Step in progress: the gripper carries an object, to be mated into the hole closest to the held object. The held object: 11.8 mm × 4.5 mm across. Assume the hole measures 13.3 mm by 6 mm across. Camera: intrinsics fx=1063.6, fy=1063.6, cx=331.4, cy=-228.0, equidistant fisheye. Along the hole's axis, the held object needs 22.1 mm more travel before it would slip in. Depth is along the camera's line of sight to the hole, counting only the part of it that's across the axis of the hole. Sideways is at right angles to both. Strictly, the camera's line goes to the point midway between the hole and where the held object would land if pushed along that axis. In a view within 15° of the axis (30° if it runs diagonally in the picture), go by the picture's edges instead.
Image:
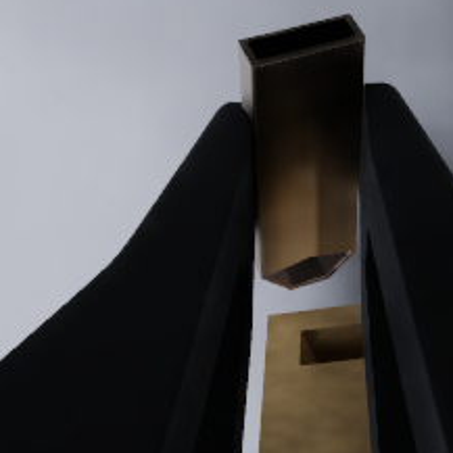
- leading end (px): (303, 271)
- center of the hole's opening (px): (347, 342)
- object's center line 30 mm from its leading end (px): (301, 94)
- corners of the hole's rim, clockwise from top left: (300, 330), (394, 318), (395, 353), (299, 365)
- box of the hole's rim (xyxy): [299, 318, 395, 365]
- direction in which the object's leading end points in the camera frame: [-0.01, 0.90, 0.44]
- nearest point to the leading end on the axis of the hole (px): (302, 249)

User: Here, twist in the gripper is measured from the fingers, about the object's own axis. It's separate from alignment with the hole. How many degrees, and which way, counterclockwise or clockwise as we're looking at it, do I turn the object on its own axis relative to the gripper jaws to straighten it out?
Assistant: 21.9 degrees clockwise

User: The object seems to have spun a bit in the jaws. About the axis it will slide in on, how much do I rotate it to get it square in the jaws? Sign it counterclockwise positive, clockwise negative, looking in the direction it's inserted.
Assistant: -21.9°

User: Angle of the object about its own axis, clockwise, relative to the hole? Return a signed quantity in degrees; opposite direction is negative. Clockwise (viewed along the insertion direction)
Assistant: -23.3

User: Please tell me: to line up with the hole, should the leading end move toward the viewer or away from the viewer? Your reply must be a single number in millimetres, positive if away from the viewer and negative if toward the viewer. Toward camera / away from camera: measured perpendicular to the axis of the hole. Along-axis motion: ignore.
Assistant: +3.4

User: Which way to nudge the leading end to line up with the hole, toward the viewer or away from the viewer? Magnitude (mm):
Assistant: away, 3.4 mm

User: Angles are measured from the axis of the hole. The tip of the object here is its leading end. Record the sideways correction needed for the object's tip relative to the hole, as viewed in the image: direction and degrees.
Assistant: Right, 14.8°

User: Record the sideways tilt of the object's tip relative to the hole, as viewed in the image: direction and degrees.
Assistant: Left, 14.8°

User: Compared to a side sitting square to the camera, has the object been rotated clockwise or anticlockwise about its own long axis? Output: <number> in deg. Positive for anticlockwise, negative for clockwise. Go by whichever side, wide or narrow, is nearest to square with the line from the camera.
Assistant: +20.9
